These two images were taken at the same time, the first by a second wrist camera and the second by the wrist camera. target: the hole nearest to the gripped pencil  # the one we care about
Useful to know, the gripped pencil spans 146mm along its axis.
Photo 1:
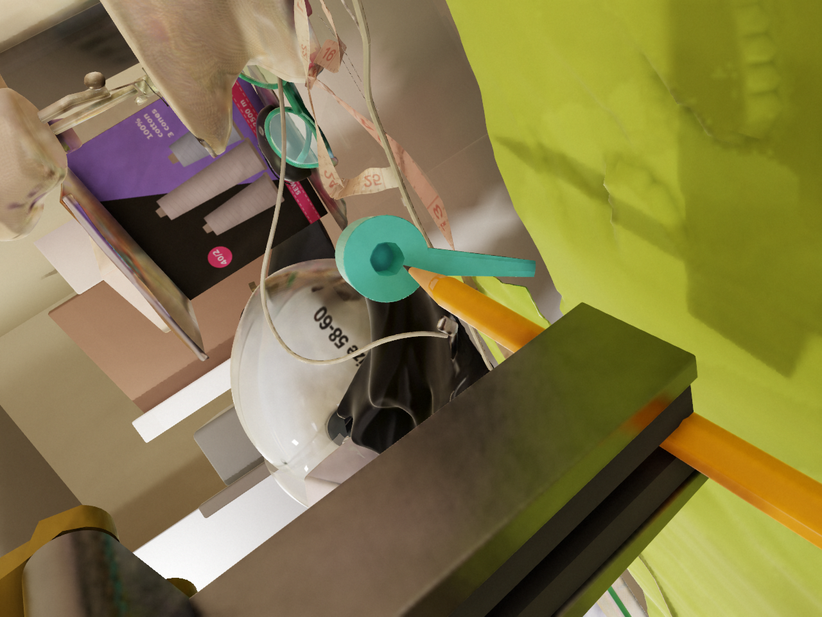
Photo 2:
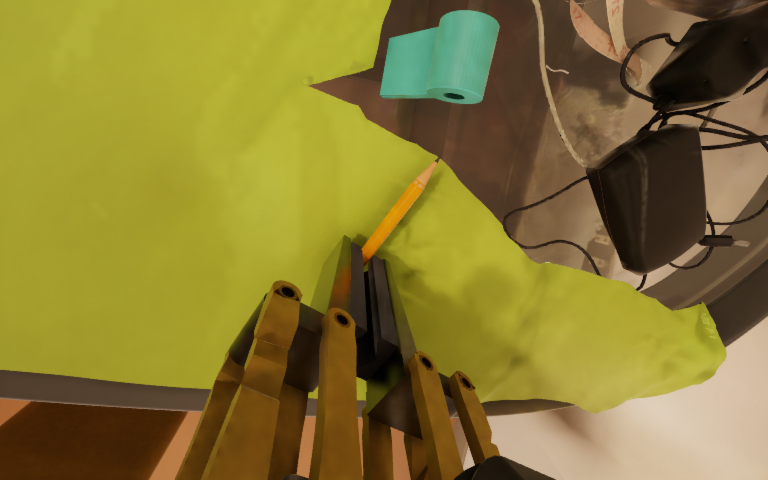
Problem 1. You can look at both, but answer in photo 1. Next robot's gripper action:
Tilt the gripped pencil's back end 21° left and 15° toward the top of the picture, pivoting on its leading end. Then slide it straight in.

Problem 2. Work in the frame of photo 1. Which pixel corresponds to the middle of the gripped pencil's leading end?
(403, 265)

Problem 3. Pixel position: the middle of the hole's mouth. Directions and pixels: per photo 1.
(387, 259)

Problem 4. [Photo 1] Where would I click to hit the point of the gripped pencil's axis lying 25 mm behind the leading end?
(461, 300)

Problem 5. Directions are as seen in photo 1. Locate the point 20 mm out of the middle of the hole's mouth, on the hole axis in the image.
(399, 263)

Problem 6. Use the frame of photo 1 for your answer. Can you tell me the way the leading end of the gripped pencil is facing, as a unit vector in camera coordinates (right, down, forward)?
[-0.53, -0.37, 0.76]

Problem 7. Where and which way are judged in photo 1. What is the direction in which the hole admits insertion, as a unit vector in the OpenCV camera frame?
[-0.20, -0.13, 0.97]

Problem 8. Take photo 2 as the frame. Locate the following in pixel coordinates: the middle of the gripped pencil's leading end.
(441, 155)

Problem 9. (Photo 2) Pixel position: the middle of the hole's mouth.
(453, 96)

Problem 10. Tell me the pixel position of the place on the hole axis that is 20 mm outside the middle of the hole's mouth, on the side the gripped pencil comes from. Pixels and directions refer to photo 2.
(444, 140)

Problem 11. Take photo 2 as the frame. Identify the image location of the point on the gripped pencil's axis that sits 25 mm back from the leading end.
(409, 196)

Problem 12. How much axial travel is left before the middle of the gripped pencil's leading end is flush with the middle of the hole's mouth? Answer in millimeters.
27 mm

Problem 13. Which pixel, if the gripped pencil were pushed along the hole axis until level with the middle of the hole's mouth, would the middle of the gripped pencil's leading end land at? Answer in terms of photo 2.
(453, 96)

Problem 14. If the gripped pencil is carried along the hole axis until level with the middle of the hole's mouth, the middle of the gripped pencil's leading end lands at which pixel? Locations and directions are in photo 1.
(386, 260)
